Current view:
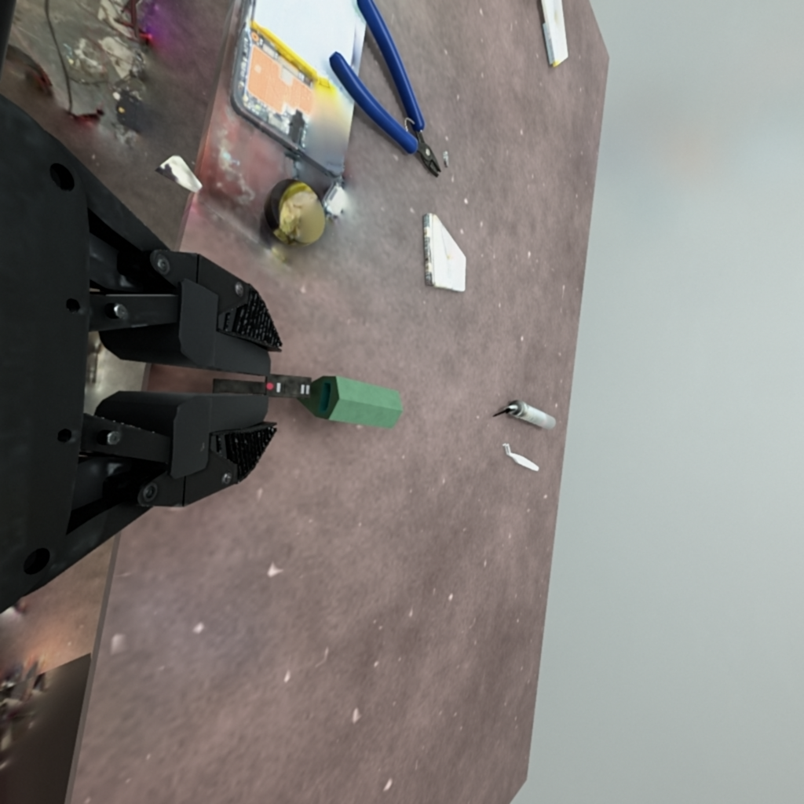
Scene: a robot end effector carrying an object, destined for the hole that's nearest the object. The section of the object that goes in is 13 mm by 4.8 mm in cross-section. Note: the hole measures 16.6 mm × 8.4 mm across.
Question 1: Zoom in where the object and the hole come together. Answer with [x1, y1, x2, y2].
[210, 310, 370, 470]
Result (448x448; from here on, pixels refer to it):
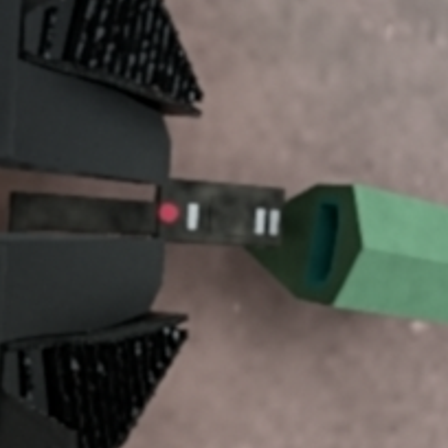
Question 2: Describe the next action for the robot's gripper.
Tilt the object's back end 7 degrees up in the image and 9 degrees towards the camera, pivoting on its leading end. Shift the object 3.4 mm down in the image and 11.5 mm towards the camera. Then guide it straight in.
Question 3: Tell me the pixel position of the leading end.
[280, 217]
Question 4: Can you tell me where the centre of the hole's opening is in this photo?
[324, 242]
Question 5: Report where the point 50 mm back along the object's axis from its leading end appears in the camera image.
[21, 199]
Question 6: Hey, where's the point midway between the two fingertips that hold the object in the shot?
[144, 210]
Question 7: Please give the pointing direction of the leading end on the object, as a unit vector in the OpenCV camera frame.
[0.82, 0.05, 0.58]
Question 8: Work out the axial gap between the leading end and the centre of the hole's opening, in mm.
4.7 mm
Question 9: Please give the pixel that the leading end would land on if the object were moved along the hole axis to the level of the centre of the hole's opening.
[299, 221]
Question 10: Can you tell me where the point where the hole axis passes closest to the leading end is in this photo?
[305, 239]
